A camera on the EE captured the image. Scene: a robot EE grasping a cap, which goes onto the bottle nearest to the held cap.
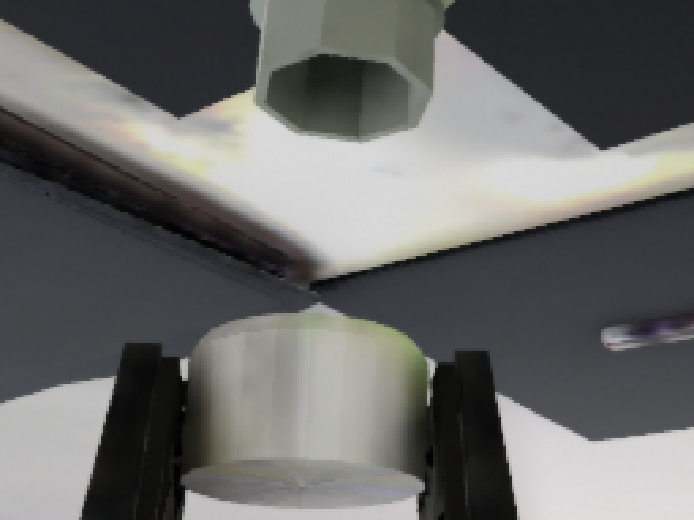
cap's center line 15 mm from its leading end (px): (304, 474)
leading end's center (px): (310, 349)
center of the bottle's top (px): (343, 97)
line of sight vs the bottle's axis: 59°
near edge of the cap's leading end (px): (312, 310)
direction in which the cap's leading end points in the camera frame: [0.00, -0.90, 0.44]
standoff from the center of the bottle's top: 0.031 m
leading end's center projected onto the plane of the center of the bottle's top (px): (327, 127)
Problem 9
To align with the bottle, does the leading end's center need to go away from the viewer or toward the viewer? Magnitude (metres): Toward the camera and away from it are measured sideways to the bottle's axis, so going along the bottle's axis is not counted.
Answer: toward, 0.008 m
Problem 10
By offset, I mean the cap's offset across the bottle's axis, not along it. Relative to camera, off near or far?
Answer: Far
